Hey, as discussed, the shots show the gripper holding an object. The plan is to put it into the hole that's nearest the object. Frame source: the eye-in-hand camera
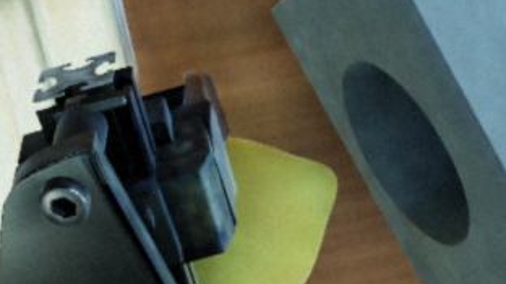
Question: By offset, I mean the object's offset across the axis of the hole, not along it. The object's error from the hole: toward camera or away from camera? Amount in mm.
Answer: Away from camera, 3 mm.
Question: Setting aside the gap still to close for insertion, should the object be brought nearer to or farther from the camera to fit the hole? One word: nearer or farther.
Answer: nearer
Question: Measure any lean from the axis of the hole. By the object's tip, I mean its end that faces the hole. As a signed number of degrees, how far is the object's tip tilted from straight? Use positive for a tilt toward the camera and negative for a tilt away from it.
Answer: +11.0°
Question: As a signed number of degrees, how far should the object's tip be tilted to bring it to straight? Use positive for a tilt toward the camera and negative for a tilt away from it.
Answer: -11.0°
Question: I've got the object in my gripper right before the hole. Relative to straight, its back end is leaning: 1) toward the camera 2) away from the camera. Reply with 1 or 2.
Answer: 2
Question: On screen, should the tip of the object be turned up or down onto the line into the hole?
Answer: up
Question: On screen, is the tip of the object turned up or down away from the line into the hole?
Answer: down
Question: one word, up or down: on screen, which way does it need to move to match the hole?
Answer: down
